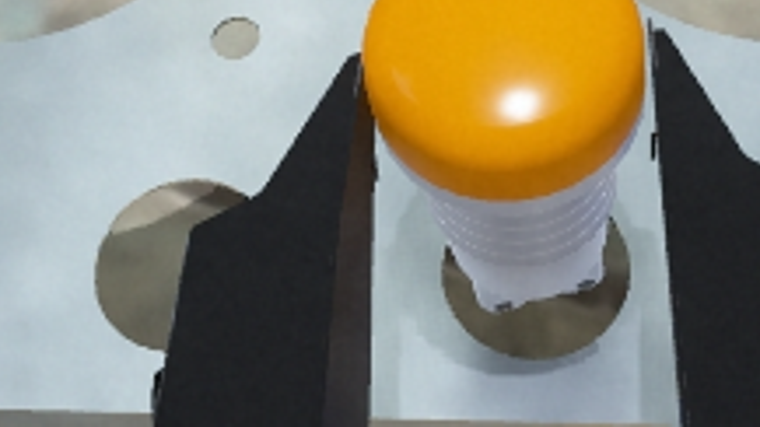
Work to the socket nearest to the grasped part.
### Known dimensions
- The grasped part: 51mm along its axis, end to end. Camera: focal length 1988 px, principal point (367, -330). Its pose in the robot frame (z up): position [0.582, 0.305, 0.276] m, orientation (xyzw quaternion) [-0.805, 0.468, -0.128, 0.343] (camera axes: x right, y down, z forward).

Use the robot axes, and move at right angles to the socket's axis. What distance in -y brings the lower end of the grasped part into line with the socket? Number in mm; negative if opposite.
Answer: 0

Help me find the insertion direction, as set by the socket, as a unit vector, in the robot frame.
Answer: [0.00, 0.00, -1.00]

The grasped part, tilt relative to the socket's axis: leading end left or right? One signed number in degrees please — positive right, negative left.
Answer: 0

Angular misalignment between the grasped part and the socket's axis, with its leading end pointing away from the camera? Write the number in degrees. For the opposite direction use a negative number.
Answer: 0

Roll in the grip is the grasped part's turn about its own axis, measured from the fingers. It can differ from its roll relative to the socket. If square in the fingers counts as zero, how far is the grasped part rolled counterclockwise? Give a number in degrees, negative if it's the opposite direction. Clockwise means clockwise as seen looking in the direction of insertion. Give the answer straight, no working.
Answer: 13

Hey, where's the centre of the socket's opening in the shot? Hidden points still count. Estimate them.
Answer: (535, 268)

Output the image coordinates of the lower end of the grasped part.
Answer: (531, 259)

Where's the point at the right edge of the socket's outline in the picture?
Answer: (630, 258)

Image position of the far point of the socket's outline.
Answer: (525, 181)

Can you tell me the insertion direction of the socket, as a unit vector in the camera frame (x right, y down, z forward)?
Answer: [0.12, 0.67, 0.73]

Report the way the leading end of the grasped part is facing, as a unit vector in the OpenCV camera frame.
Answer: [0.12, 0.66, 0.74]

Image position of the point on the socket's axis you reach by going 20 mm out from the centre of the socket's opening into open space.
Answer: (525, 183)

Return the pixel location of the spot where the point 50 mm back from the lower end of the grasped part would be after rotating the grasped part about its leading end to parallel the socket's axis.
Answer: (502, 18)

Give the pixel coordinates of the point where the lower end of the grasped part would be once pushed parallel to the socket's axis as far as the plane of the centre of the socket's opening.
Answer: (533, 269)
